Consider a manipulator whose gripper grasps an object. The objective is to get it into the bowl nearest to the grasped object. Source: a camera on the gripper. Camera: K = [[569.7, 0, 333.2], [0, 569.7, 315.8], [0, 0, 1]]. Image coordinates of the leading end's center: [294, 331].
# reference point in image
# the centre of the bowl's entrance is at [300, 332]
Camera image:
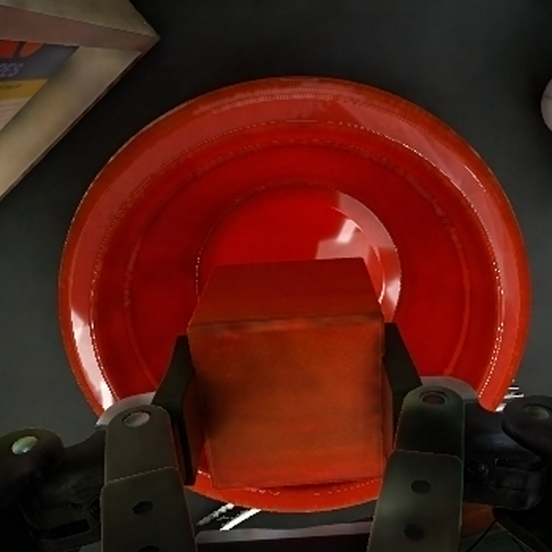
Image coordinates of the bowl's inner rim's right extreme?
[495, 327]
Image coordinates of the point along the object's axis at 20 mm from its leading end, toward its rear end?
[293, 360]
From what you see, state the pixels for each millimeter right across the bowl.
2.7
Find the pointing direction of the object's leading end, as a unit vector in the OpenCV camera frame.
[-0.06, -0.39, 0.92]
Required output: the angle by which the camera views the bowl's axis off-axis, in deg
25
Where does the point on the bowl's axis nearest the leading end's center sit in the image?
[302, 367]
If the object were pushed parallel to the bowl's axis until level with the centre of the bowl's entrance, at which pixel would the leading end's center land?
[293, 299]
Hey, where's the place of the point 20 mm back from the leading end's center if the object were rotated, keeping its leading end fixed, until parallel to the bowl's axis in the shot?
[294, 361]
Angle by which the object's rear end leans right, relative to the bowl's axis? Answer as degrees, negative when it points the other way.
0
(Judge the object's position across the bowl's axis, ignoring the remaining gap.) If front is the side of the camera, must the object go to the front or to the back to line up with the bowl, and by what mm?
To the back, 13 mm.
